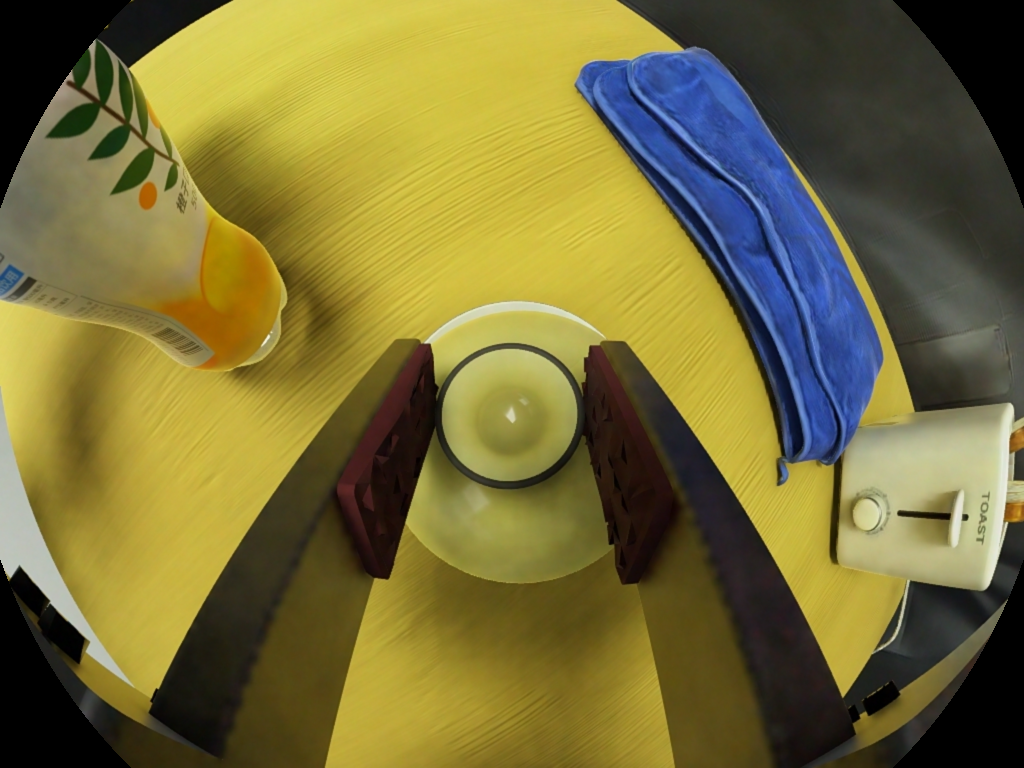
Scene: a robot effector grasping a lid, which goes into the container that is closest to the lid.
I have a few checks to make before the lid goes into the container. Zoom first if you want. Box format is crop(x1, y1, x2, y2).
crop(260, 260, 750, 750)
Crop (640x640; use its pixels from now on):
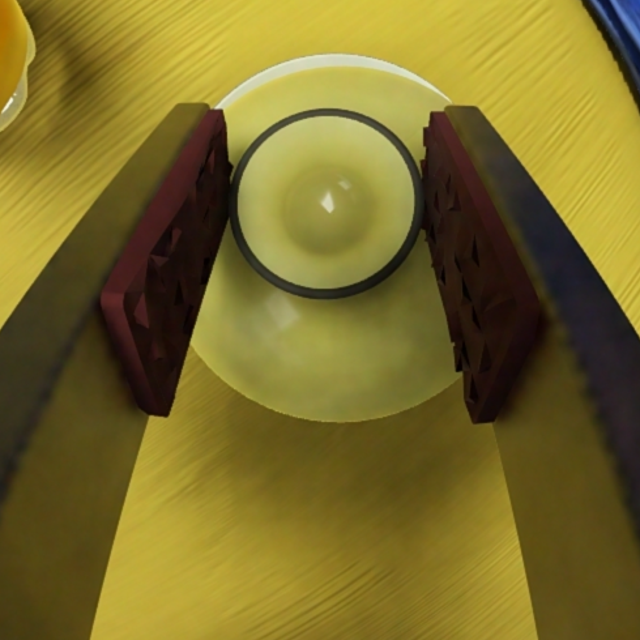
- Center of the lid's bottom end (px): (337, 234)
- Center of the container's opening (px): (348, 222)
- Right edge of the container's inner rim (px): (497, 219)
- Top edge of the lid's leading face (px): (339, 68)
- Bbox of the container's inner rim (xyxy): [177, 59, 497, 385]
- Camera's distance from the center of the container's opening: 12.4 cm
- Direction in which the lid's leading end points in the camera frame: [0.08, 0.31, 0.95]
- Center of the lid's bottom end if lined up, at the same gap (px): (377, 222)
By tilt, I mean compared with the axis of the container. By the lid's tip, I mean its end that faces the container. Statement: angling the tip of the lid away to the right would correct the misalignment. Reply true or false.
false
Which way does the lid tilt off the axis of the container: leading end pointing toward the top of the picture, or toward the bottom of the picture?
Down
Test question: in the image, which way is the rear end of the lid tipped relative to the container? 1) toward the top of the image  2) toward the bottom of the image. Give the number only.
1
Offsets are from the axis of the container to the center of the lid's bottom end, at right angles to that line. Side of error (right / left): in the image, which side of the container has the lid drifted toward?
Left
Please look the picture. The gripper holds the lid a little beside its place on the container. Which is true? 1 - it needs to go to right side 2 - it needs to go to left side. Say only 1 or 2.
1
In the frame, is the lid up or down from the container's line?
It's down from the line in the frame.
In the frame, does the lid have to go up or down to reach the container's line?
It has to go up in the frame.
